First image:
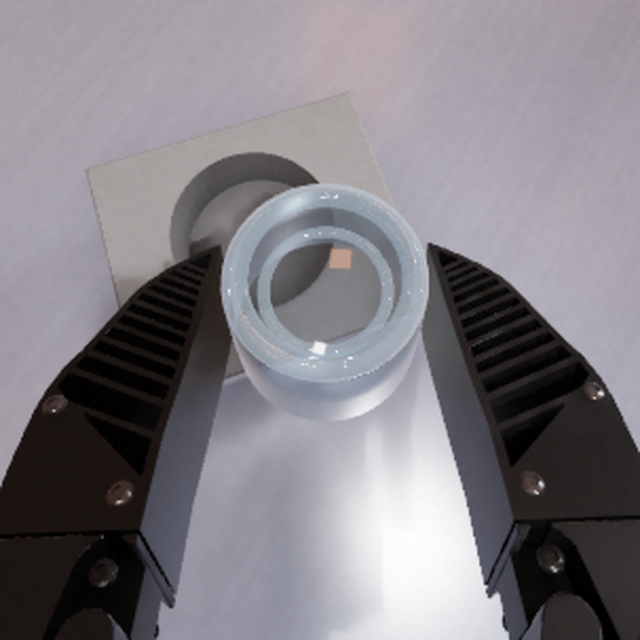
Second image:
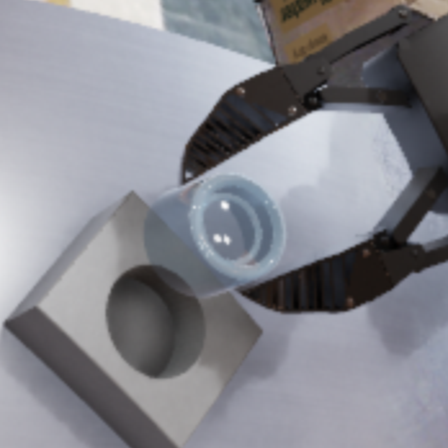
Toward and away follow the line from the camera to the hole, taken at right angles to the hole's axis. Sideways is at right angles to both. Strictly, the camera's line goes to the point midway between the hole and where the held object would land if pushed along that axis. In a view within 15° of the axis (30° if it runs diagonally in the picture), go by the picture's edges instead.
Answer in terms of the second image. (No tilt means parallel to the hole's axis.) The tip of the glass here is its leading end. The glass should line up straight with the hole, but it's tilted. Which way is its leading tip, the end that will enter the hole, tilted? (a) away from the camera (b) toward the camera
a
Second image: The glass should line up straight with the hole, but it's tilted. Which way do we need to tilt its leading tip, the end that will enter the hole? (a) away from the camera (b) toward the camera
b
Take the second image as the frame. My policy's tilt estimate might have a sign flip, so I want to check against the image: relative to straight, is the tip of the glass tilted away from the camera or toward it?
The tip is tilted away from the camera.
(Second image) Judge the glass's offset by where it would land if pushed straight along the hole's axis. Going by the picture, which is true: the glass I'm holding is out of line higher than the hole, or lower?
higher
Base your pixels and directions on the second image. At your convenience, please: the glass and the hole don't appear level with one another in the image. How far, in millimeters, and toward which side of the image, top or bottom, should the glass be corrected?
Toward the bottom, 26 mm
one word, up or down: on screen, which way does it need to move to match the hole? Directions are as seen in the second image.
down
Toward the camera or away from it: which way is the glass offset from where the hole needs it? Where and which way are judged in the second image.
Away
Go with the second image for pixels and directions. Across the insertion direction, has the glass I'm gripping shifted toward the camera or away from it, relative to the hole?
It has shifted away from the camera.
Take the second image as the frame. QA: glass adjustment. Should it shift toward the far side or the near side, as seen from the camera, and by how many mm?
Near side, 29 mm
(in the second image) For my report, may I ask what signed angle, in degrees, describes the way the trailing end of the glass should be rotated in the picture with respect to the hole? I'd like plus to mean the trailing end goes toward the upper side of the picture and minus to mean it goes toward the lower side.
+2°
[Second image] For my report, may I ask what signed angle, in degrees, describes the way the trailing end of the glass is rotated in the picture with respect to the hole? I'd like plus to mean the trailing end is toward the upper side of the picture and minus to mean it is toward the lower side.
-2°
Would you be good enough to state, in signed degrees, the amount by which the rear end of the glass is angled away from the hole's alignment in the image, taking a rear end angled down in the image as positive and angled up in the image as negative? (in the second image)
+2°
